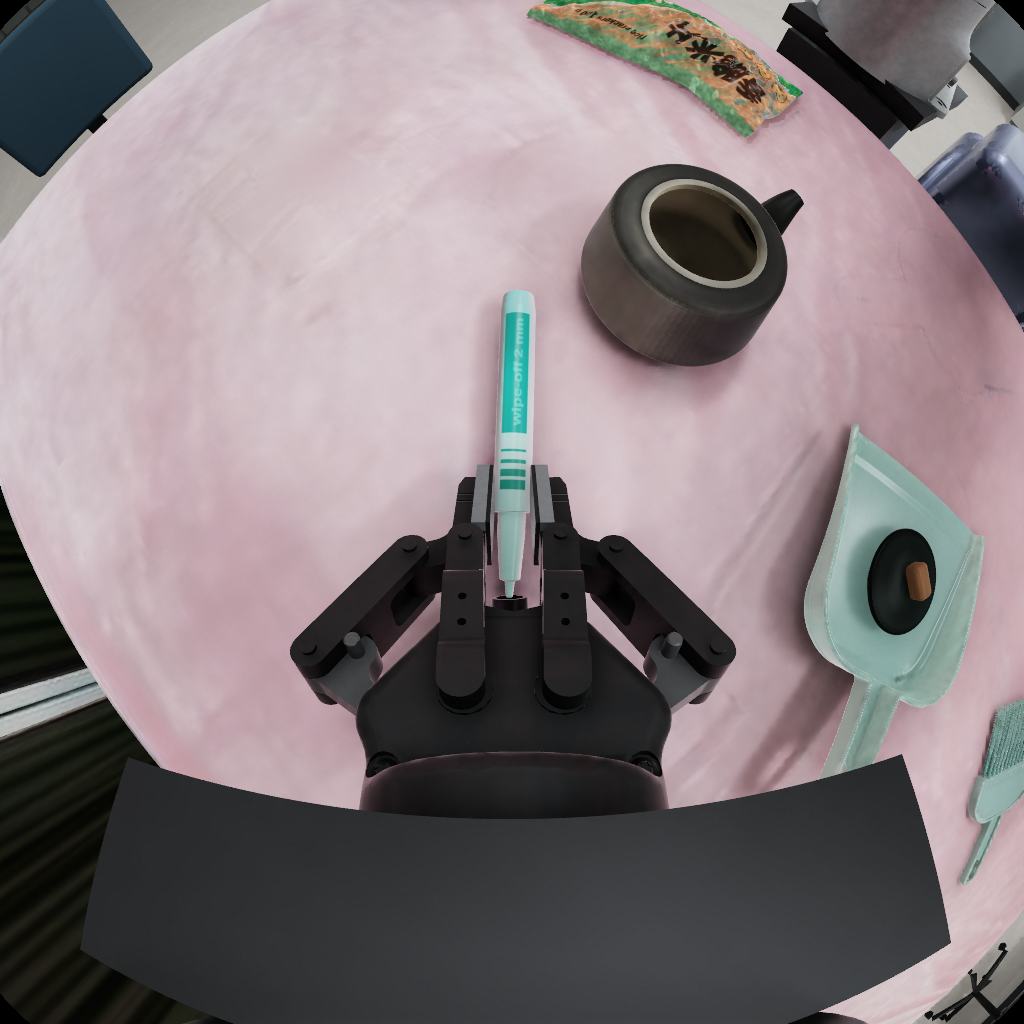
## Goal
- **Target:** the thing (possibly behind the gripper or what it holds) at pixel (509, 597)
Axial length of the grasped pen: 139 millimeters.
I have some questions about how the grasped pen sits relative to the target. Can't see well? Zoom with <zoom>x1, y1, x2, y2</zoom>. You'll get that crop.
<zoom>460, 510, 560, 610</zoom>
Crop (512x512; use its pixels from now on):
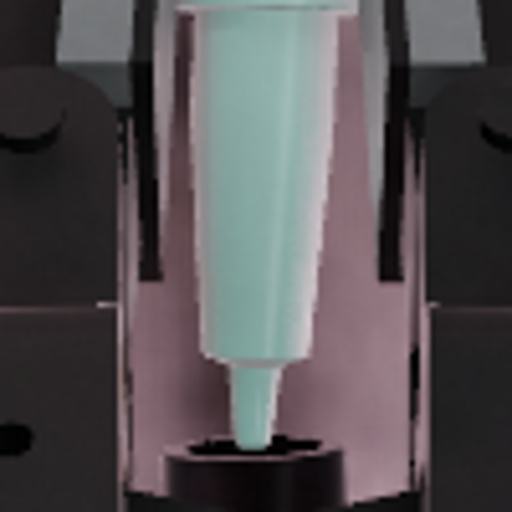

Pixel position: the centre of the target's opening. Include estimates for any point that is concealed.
(253, 447)

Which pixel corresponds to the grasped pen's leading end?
(251, 448)

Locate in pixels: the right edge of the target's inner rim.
(323, 444)

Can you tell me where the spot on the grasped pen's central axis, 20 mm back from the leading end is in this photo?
(259, 212)

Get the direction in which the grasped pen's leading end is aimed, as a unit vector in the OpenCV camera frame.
[-0.03, 1.00, -0.05]

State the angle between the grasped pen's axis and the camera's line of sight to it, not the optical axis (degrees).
82

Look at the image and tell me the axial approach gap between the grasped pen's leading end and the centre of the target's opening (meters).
0.0009

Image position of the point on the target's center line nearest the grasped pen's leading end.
(253, 437)

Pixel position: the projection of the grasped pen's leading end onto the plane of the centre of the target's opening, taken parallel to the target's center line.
(252, 458)

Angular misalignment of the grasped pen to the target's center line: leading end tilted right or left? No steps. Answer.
left

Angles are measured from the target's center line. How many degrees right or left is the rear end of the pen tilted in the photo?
4° right.

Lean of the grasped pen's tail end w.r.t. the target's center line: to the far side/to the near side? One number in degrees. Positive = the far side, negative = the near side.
1

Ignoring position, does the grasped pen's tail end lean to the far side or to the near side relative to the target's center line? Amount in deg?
1° to the far side

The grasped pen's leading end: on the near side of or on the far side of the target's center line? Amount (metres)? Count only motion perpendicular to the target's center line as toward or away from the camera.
Can't tell exactly from this view: probably between 0.0120 m to the near side and 0.0020 m to the far side. A closer look or another angle would help.
